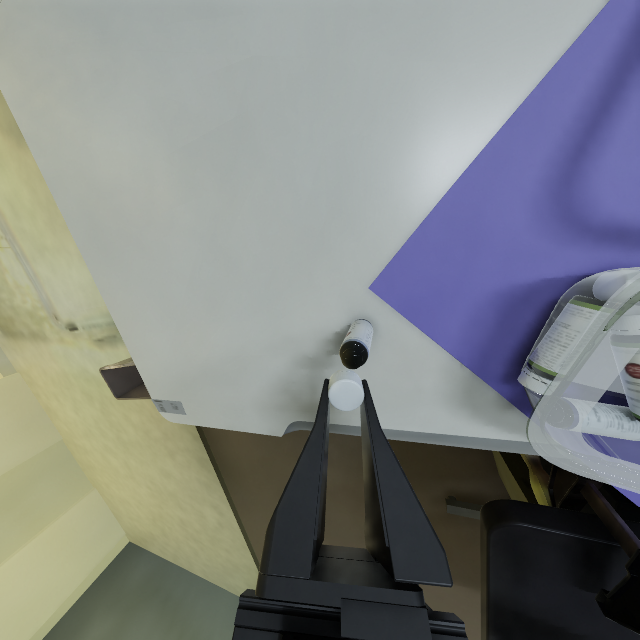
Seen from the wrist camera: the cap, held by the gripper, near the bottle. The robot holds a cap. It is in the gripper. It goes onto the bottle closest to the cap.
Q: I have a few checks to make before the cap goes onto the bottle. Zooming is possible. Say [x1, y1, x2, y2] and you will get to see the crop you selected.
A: [300, 330, 400, 430]
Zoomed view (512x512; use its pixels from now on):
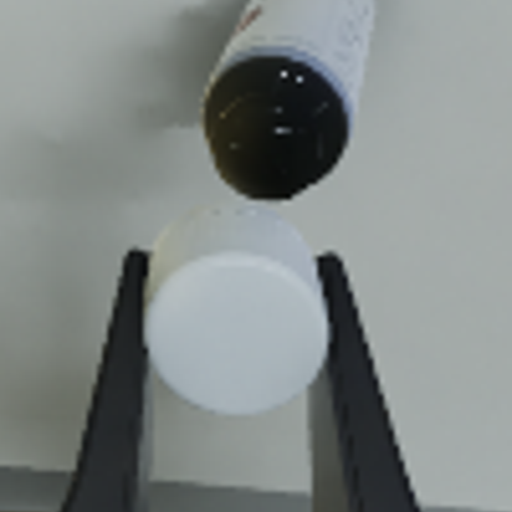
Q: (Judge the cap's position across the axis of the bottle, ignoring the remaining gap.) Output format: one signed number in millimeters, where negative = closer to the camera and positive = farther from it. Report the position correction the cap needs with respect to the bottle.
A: -2.2
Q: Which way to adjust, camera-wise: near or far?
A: Near.
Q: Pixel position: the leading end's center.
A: (230, 275)
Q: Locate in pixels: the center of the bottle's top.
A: (263, 155)
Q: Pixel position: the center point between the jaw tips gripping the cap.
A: (239, 271)
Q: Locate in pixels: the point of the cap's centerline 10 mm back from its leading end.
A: (234, 321)
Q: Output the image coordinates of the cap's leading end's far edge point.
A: (209, 346)
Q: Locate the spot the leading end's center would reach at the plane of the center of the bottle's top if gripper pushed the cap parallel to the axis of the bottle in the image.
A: (265, 169)
